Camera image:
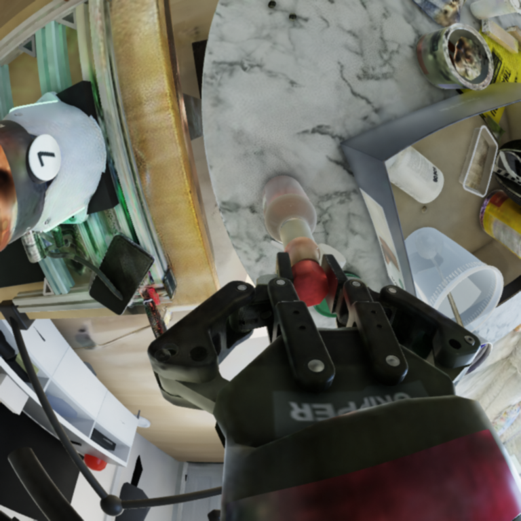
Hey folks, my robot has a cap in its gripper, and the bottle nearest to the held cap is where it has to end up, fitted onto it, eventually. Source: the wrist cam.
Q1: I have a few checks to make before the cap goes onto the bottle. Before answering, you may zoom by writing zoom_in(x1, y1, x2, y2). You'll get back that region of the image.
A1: zoom_in(260, 200, 360, 300)
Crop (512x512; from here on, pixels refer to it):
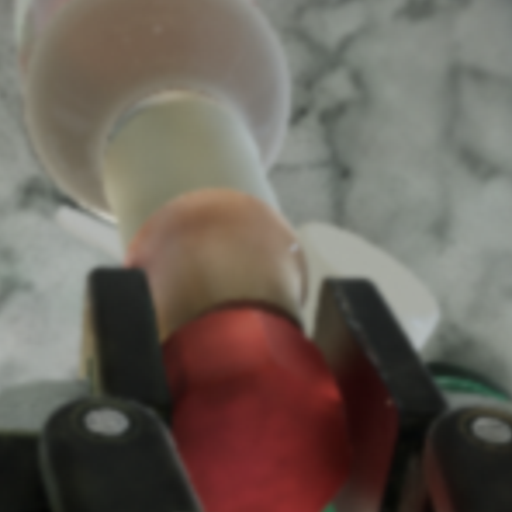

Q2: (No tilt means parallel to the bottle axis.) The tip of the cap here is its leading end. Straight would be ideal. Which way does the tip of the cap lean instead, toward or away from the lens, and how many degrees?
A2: Away from the lens, 4.6°

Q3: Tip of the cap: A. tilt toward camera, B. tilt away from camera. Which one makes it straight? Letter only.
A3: A

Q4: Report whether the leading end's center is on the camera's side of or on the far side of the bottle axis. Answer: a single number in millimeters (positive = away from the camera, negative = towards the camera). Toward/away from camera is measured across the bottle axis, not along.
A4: 0.0

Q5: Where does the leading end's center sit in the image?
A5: [232, 399]

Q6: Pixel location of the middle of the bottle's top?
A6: [239, 360]

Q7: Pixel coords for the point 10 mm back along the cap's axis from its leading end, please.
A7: [244, 443]

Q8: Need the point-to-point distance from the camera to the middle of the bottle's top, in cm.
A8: 17.2 cm

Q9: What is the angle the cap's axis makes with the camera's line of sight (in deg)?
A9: 31.2°

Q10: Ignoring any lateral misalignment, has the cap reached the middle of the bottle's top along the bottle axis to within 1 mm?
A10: no

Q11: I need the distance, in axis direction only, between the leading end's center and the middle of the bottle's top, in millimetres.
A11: 7.7 mm

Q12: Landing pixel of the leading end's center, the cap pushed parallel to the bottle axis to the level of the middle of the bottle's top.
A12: [222, 365]
